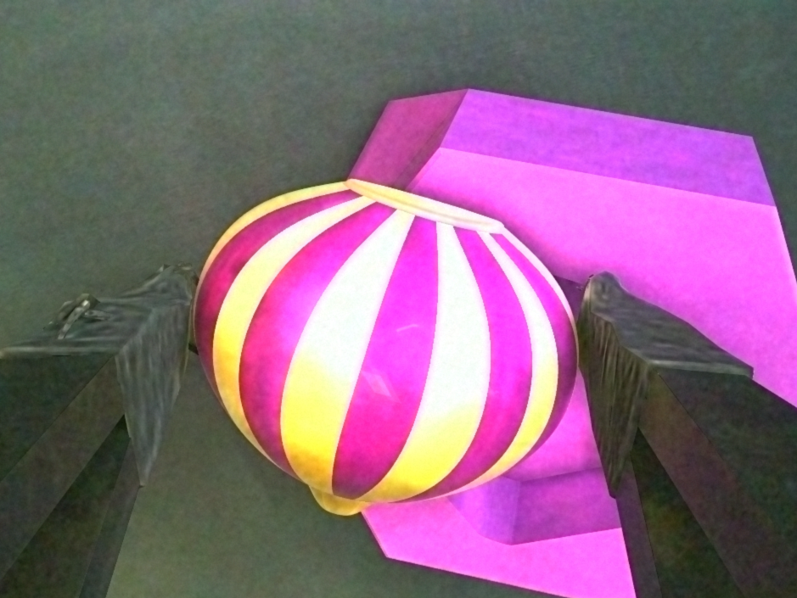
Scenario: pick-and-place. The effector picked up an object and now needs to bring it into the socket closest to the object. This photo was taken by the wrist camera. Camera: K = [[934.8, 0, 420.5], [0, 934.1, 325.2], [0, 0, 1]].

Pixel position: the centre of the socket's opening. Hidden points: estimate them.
(550, 411)

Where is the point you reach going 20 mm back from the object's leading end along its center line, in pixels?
(385, 380)

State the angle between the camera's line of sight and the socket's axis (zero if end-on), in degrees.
36

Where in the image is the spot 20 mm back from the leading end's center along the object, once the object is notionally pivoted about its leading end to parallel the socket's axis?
(353, 413)

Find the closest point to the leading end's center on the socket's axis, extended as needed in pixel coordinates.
(546, 446)

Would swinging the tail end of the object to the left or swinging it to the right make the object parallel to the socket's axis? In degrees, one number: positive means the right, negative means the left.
-9

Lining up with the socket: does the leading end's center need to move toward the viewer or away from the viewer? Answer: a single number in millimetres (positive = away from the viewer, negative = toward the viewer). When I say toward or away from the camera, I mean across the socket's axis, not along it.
+12.3

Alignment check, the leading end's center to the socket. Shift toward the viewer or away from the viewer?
Away

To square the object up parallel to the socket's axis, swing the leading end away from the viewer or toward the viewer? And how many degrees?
17° toward

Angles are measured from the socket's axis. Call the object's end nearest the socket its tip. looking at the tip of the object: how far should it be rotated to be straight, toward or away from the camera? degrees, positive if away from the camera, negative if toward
-17°

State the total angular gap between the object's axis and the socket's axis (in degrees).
19
